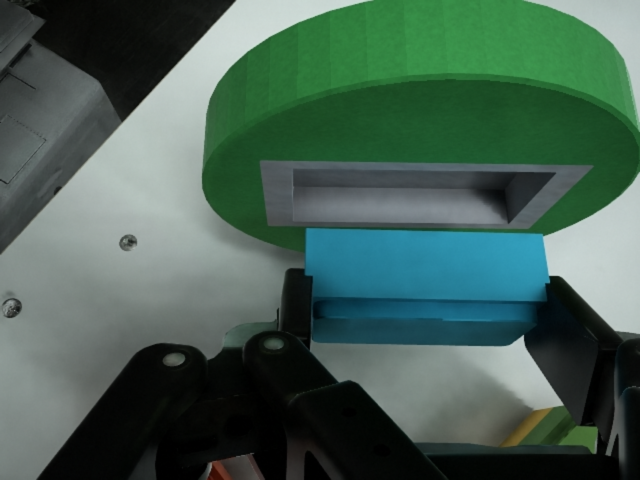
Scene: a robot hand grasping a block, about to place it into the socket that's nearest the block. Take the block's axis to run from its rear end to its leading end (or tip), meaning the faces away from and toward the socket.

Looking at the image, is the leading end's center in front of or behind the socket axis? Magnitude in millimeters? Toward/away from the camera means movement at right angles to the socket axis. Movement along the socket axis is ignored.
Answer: Behind, 7 mm

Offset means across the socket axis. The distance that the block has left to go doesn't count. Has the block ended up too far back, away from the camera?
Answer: Yes

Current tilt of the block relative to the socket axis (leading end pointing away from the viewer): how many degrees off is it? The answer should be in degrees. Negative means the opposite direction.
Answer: 4

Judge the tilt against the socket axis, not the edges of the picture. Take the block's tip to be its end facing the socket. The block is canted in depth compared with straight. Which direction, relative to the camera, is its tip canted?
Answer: Away from the camera

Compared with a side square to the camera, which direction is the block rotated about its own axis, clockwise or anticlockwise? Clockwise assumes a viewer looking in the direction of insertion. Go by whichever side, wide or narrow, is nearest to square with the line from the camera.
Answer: Clockwise

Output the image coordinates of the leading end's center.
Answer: (414, 253)

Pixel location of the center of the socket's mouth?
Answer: (412, 199)

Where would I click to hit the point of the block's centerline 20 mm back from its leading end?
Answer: (418, 319)

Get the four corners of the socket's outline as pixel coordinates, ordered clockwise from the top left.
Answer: (291, 168), (557, 172), (508, 223), (292, 221)

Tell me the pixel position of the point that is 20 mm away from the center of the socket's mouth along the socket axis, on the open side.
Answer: (416, 265)

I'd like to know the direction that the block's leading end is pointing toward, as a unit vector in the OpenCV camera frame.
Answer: [0.01, -0.91, 0.41]

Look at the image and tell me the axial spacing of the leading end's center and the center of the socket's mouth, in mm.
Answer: 14 mm

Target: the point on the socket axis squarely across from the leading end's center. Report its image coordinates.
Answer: (414, 246)

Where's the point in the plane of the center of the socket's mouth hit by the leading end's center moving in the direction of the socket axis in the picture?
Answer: (411, 208)

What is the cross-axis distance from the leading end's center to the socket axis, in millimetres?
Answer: 7 mm
